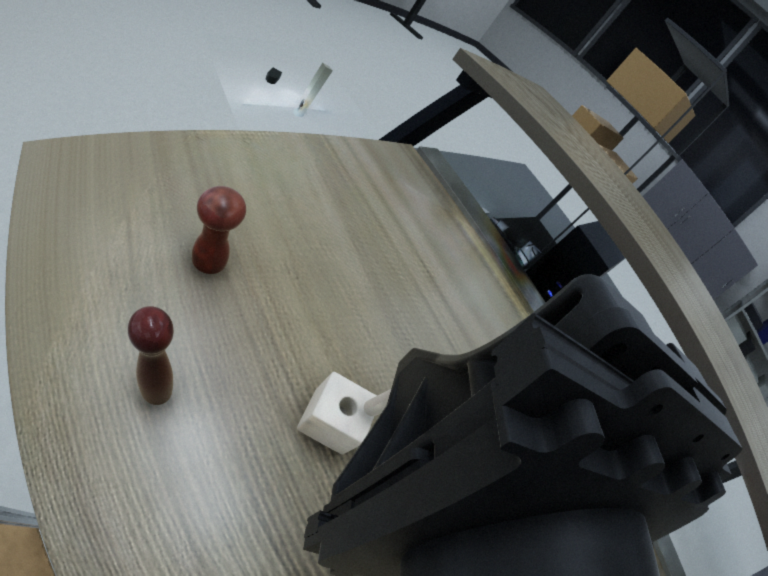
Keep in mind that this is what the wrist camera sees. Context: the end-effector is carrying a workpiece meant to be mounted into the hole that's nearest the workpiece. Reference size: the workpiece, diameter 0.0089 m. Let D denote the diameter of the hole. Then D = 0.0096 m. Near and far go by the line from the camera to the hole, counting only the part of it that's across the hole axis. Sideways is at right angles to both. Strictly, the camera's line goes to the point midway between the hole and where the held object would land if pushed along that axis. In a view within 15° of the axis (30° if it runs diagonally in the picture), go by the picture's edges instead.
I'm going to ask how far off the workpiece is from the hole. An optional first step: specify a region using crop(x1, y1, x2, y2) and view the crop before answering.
crop(300, 350, 400, 450)
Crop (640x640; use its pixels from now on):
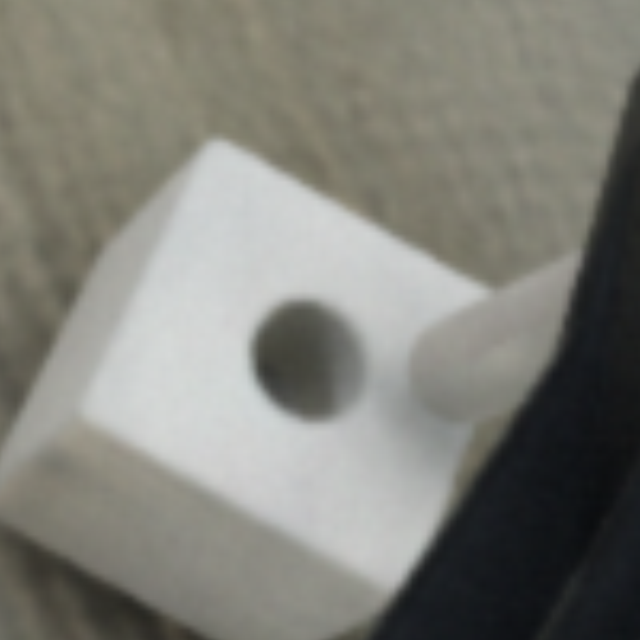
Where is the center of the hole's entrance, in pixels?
[313, 359]
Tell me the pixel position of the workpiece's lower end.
[455, 372]
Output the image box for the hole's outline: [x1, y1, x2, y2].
[252, 299, 372, 420]
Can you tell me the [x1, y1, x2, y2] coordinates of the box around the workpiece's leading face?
[405, 318, 504, 426]
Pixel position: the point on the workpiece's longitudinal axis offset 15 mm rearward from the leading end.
[547, 331]
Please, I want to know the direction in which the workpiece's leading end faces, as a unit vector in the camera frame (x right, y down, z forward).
[-0.48, 0.45, 0.75]
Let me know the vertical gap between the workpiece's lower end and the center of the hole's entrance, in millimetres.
2.9 mm
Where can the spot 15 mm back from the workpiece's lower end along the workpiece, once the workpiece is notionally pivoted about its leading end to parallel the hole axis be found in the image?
[543, 310]
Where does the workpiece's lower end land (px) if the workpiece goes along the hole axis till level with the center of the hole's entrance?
[439, 383]
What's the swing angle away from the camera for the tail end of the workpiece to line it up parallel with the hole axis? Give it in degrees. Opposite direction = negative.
3
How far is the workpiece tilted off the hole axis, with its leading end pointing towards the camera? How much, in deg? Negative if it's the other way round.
-3
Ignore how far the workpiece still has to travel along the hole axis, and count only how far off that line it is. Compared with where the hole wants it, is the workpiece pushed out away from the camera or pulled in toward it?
Pushed out
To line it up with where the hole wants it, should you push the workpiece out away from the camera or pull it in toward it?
Pull in
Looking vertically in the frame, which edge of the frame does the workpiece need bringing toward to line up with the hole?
The top edge
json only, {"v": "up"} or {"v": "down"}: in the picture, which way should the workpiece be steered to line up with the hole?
{"v": "up"}
